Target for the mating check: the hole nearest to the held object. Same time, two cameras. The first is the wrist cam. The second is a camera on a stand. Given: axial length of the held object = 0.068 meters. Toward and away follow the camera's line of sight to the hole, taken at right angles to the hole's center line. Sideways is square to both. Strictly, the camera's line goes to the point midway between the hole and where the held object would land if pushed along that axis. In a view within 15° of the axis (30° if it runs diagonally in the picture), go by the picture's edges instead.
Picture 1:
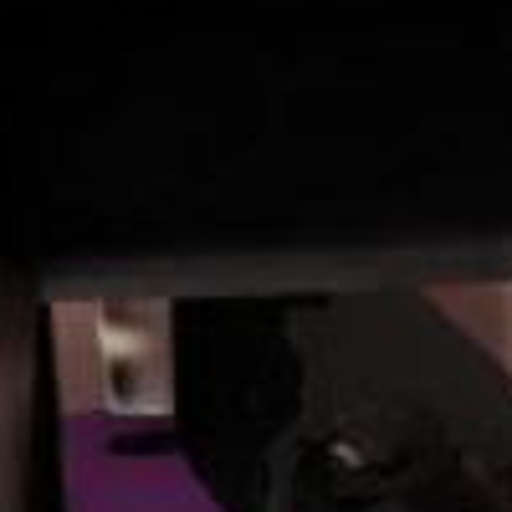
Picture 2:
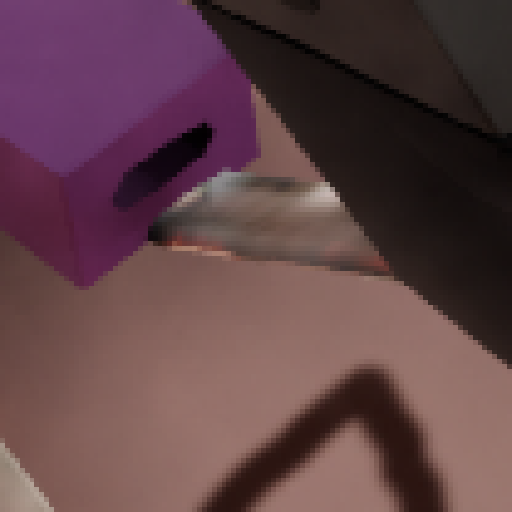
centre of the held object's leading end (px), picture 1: [155, 404]
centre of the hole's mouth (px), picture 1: [159, 442]
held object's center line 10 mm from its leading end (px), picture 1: [152, 350]
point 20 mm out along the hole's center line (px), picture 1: [151, 263]
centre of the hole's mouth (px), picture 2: [163, 165]
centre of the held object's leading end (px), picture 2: [188, 207]
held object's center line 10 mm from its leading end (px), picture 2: [278, 223]
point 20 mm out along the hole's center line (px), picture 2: [366, 297]
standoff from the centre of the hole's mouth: 2.4 mm
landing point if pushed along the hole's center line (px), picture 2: [166, 193]
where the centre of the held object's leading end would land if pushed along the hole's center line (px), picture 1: [156, 424]

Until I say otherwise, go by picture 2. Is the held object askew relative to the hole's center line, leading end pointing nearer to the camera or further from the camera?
further

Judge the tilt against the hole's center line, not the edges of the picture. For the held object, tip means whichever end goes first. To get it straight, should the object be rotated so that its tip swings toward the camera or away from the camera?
Toward the camera

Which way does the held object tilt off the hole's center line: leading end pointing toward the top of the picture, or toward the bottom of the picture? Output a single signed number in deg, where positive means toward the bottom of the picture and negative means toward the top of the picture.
14

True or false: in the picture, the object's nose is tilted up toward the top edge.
False

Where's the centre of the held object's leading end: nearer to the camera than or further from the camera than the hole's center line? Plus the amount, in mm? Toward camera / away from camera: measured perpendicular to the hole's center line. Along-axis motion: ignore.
further, 2.2 mm

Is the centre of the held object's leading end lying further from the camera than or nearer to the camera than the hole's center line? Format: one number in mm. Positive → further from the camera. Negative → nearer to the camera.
2.2

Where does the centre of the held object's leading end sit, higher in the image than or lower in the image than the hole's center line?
lower

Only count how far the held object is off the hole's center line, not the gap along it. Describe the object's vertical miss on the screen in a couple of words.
Too far down
